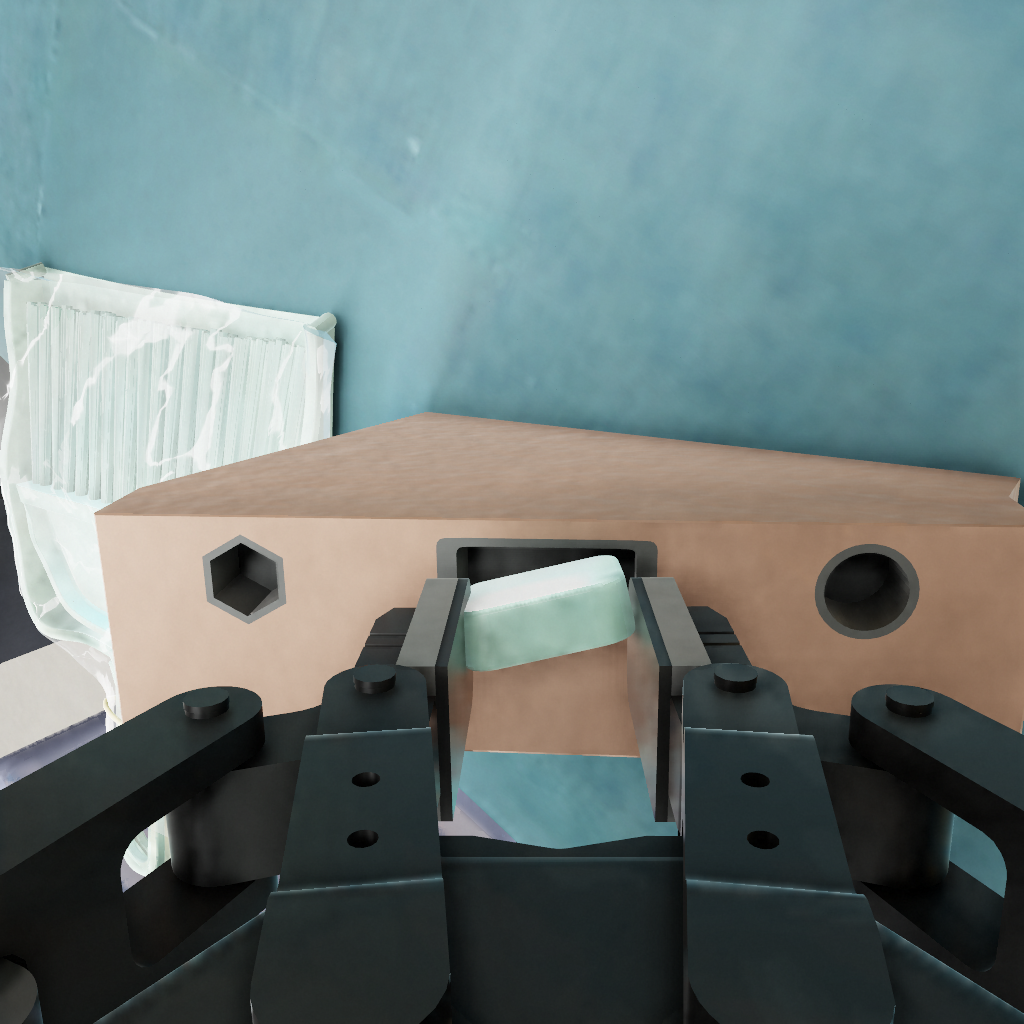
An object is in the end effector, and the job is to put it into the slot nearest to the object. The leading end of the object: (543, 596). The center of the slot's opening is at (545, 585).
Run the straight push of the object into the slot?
No. Swing the object's rear end 10° away from the viewer, pivoting on its leading end. Turn it 13° clockwise, as seen from its rear end. Then push it straight in.
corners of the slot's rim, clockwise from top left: (456, 546), (636, 549), (635, 625), (458, 621)
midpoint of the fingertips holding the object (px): (550, 651)
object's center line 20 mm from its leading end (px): (543, 623)
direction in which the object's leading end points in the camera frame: [0.03, -0.11, 0.99]
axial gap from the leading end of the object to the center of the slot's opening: 3.8 mm
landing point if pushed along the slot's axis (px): (545, 588)
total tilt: 10°
